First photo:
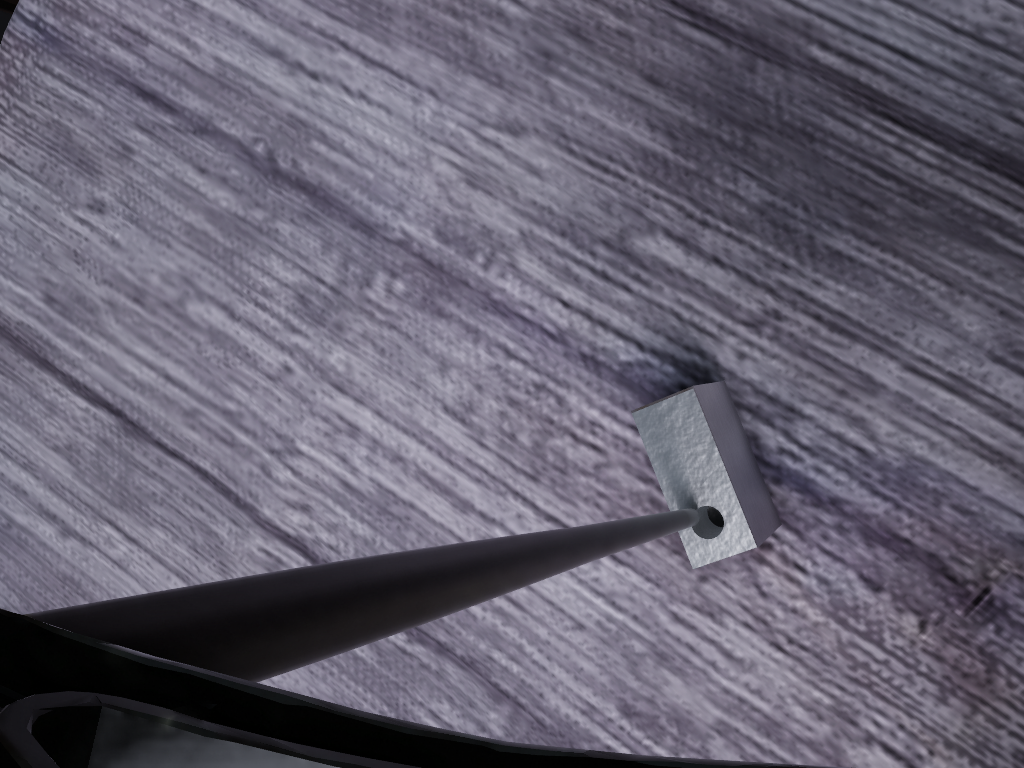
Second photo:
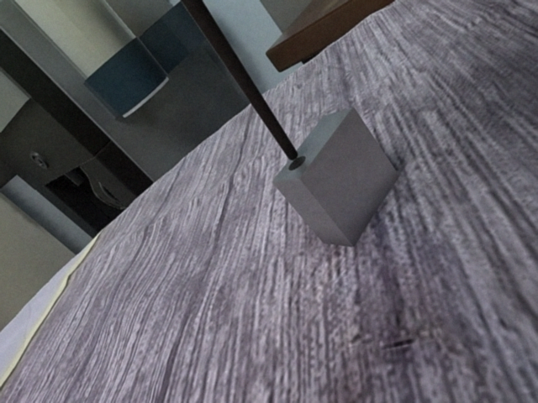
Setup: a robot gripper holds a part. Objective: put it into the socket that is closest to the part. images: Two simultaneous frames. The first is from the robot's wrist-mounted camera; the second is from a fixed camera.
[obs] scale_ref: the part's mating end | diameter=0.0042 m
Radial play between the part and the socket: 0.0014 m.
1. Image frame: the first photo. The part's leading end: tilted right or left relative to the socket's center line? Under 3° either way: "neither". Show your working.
Leading end at (691, 517)
50 mm back along its center line: (624, 534)
If it were straight, that would be at (625, 558)
The difference has a component of 1.4 px left
At about 5.68 px/mm, that's 1.4 / 5.68 = 0.2 mm
Its back end leans asin(0.2 / 50) = 0° that way
Answer: neither

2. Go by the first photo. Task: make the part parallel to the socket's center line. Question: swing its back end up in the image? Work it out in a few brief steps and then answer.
Leading end at (691, 517)
50 mm back along its center line: (624, 534)
If it were straight, that would be at (625, 558)
The difference has a component of 24.2 px up in the image
At about 5.83 px/mm, that's 24.2 / 5.83 = 4.2 mm
Its back end leans asin(4.2 / 50) = 5° that way, so its leading end points down in the image
Answer: No

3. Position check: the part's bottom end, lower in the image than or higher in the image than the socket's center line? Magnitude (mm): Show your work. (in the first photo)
Leading end at (691, 517), socket at (707, 522)
Gap along the axis ≈ 0.8 mm
Pushed straight in, it lands at (692, 516)
Its miss has a component of 5.1 px up in the image
Scale that way ≈ 4.71 px/mm
Offset = 5.1 / 4.71 = 1.1 mm
Answer: 1.1 mm higher
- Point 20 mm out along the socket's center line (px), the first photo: (685, 537)
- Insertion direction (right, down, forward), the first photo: [0.37, -0.03, 0.93]
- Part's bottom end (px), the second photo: (294, 157)
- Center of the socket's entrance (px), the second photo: (297, 163)
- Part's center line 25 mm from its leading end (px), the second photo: (254, 96)
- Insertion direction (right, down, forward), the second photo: [0.60, 0.69, 0.41]
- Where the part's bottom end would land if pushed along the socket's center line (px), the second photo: (295, 159)
